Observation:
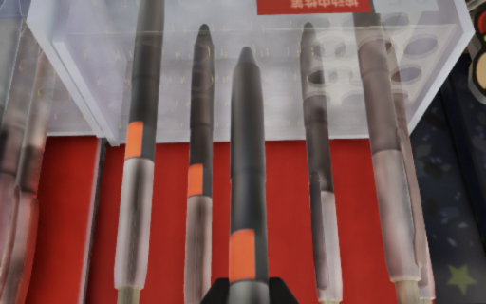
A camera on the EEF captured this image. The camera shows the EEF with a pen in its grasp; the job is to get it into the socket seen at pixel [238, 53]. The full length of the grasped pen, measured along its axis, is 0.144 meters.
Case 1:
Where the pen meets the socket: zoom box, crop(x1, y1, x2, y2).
crop(160, 0, 300, 140)
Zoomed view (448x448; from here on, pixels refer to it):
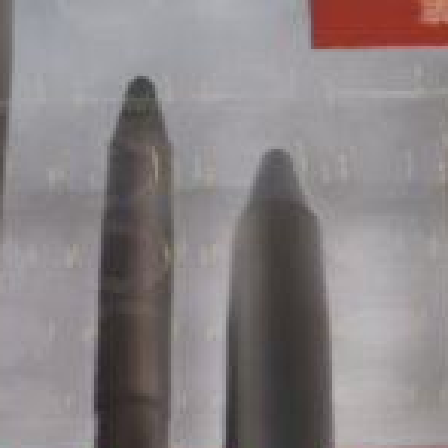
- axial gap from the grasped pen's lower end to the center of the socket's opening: 2.6 mm
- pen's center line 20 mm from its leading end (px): [277, 280]
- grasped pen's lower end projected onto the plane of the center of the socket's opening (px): [275, 139]
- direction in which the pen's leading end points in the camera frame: [0.00, -0.79, 0.61]
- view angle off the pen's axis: 39.4 deg

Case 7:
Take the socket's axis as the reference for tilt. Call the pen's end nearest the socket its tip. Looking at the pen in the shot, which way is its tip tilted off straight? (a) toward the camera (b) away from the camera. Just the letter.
b

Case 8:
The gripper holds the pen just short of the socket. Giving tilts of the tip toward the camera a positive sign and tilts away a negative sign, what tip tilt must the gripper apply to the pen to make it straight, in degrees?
+9.6°
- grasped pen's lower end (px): [276, 156]
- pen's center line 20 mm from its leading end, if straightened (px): [281, 300]
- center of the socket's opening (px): [249, 170]

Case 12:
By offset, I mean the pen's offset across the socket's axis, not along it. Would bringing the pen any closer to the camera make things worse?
Yes

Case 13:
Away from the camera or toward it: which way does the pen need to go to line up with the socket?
away
